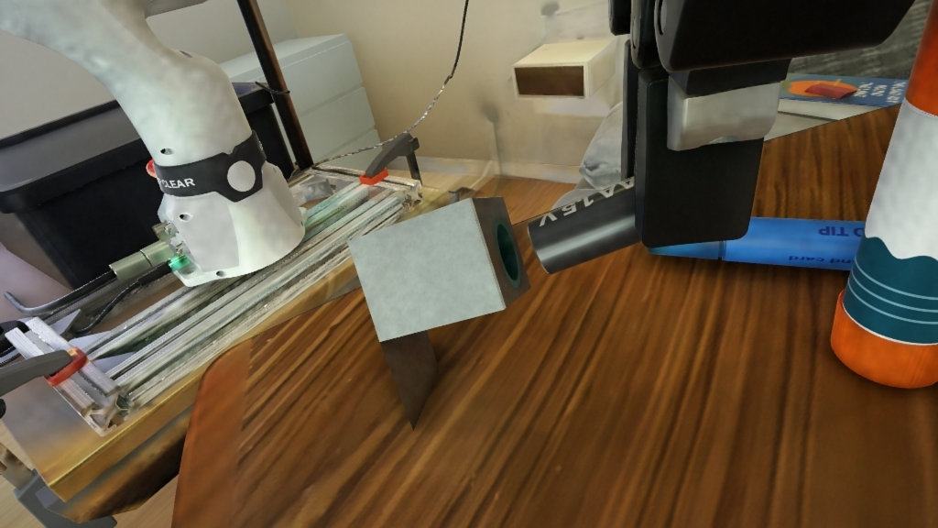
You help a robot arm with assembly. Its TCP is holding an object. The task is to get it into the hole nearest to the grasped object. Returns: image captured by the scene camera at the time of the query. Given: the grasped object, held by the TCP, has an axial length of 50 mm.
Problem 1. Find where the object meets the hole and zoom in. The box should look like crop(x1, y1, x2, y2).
crop(450, 160, 690, 400)
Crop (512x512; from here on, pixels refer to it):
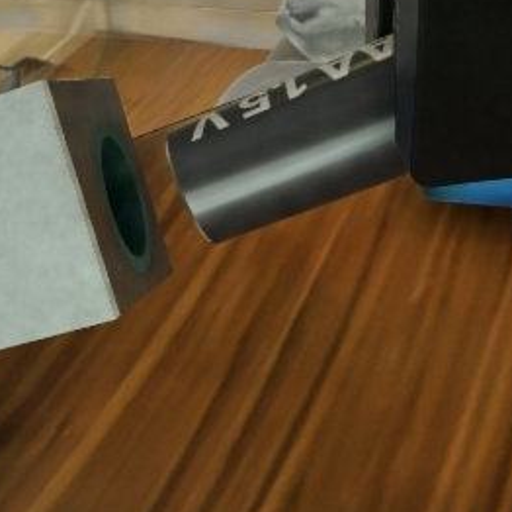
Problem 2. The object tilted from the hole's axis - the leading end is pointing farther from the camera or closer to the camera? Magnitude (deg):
Closer, 1.3°
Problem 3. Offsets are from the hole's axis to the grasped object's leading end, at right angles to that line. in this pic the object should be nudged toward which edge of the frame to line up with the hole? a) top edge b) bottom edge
a
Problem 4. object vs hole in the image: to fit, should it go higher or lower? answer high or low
high
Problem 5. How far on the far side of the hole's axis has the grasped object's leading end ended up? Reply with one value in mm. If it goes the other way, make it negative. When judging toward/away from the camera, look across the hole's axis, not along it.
-6.8
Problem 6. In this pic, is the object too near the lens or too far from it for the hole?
Too near
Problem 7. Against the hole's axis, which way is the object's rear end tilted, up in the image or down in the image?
Up
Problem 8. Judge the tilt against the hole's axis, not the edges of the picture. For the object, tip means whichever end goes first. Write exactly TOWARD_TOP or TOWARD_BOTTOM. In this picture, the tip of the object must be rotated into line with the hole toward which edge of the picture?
TOWARD_TOP
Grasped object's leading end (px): (187, 189)
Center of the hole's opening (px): (123, 196)
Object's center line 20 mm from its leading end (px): (345, 123)
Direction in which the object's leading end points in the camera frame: [-0.87, 0.36, 0.34]
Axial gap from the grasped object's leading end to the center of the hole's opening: 10.0 mm
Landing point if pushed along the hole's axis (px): (111, 211)
